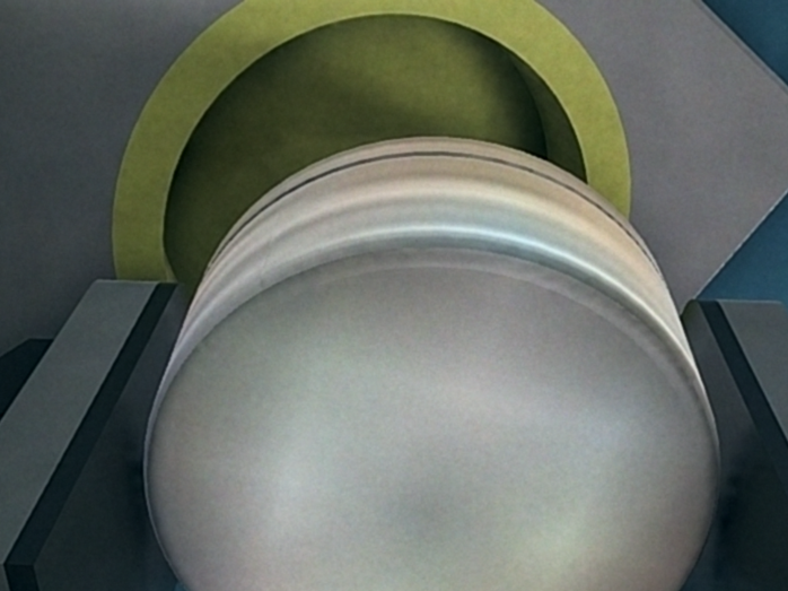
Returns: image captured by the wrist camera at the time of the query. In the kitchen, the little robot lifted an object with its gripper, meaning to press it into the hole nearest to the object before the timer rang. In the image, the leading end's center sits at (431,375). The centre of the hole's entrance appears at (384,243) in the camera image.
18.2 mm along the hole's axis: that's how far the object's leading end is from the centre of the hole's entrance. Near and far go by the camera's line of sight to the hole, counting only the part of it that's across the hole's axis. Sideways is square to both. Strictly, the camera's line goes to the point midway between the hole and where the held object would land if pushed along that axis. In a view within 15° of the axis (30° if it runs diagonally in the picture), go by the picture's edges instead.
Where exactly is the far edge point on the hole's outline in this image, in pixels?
(472,397)
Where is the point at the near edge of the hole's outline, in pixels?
(274,47)
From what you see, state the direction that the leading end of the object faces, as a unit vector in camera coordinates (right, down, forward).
[0.03, -0.55, 0.83]
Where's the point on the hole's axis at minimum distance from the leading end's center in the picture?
(435,327)
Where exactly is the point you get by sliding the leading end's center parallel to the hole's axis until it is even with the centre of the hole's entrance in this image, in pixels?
(381,286)
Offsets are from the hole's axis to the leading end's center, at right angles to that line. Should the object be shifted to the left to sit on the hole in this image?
No
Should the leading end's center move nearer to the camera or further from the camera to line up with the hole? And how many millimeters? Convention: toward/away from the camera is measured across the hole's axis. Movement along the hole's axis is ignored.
3.8 mm nearer
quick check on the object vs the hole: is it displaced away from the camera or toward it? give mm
away from the camera, 3.8 mm
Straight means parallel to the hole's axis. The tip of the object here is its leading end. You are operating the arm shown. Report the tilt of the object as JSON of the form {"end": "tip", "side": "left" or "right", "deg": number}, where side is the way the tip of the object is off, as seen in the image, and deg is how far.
{"end": "tip", "side": "right", "deg": 14}
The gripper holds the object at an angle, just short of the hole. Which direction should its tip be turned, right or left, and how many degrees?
Left, 14 degrees
